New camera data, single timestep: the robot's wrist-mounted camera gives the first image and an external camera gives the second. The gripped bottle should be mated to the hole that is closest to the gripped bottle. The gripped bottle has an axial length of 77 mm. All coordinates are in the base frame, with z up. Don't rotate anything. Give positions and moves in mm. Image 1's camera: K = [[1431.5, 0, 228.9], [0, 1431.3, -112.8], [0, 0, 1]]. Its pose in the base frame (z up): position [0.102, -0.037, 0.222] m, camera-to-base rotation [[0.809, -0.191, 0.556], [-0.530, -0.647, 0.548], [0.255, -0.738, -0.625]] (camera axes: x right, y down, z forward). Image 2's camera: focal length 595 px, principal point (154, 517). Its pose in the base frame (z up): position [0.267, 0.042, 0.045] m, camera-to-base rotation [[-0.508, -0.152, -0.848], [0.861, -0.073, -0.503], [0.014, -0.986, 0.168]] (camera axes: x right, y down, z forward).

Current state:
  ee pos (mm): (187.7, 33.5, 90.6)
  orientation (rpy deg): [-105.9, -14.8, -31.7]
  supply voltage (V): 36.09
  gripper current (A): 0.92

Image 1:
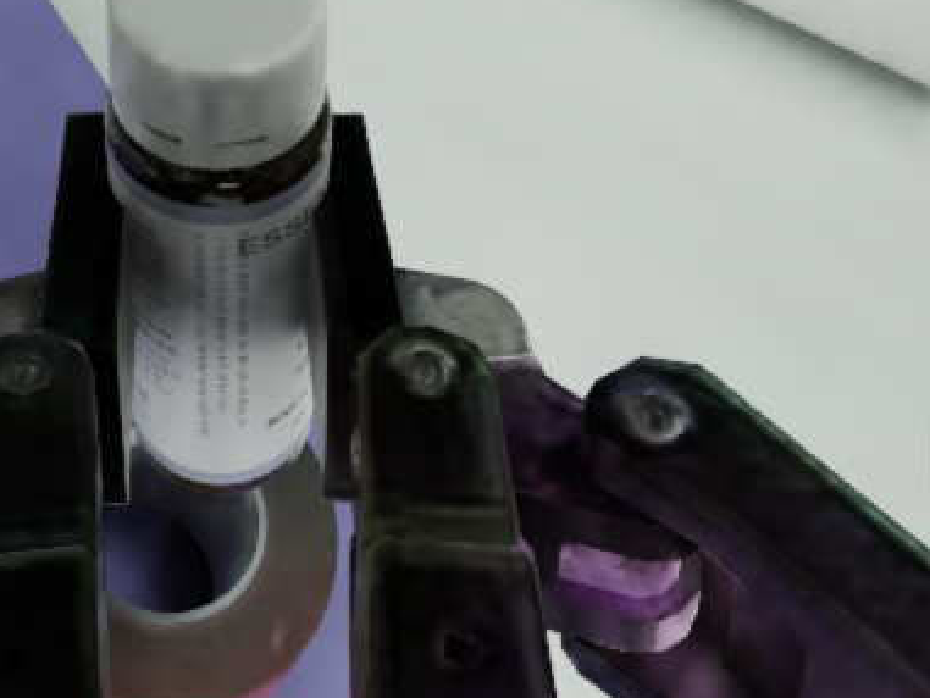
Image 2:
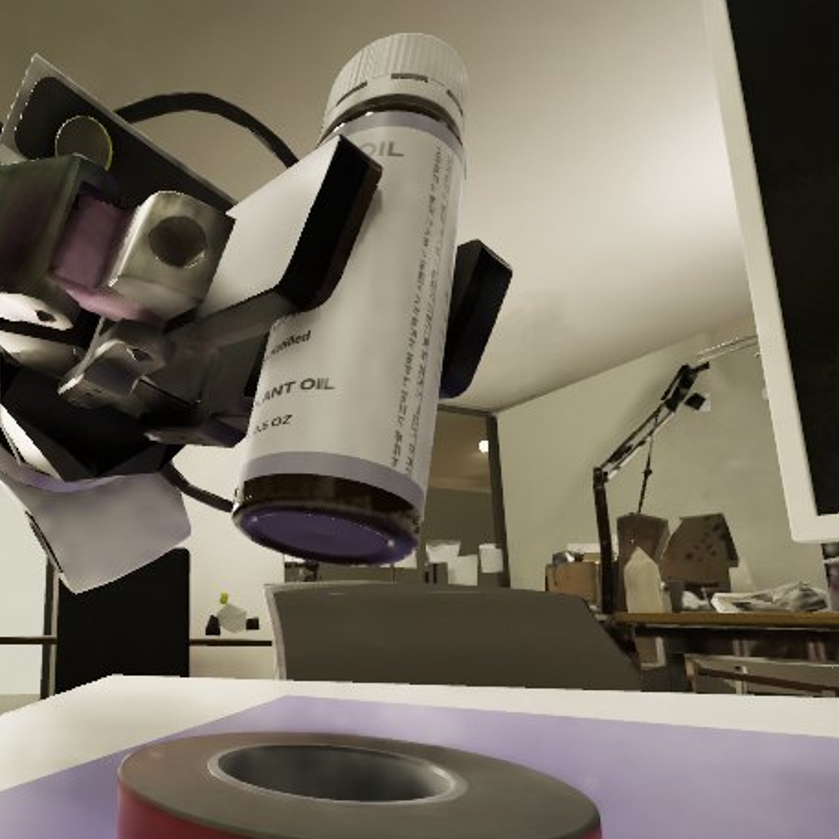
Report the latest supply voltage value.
36.09 V
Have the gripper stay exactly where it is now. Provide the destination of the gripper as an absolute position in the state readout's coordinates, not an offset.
(187.7, 33.5, 90.6)
